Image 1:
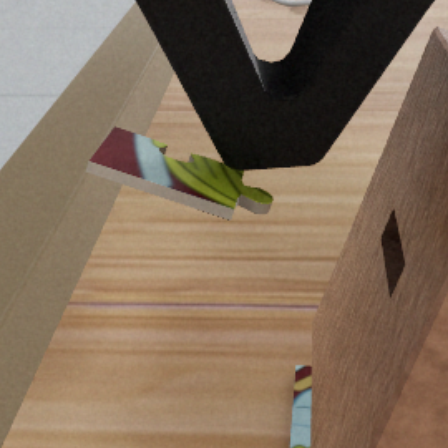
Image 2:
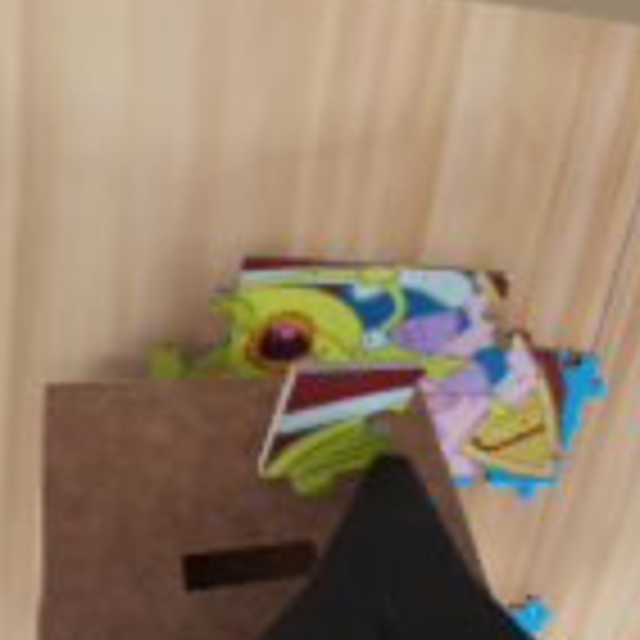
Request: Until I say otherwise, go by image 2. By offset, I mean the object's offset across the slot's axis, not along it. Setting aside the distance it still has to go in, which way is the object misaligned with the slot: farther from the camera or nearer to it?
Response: Farther

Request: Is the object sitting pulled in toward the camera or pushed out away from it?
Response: Pushed out away from the camera, 3.4 mm.

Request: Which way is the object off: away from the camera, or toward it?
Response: away

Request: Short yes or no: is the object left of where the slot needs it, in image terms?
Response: No

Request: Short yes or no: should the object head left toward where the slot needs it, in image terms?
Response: Yes

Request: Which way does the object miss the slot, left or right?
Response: right
